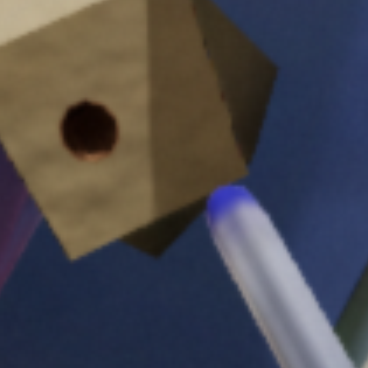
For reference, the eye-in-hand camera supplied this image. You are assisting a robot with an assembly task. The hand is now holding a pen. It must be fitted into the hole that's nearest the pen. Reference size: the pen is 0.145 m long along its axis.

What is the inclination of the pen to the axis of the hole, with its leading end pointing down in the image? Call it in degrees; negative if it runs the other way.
-19.1
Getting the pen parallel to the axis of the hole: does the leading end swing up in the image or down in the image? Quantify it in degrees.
19.1° down
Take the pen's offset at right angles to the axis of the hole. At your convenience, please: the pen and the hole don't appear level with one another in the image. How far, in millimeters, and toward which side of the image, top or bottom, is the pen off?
Toward the top, 2.0 mm
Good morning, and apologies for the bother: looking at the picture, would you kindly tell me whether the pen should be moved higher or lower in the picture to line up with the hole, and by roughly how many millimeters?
Lower, by 2.0 mm
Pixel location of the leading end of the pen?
(224, 199)
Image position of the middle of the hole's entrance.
(89, 131)
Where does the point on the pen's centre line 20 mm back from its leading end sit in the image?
(281, 301)
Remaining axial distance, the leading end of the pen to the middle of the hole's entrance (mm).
35.3 mm
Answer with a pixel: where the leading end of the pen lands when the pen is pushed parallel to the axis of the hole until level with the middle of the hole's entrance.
(149, 105)
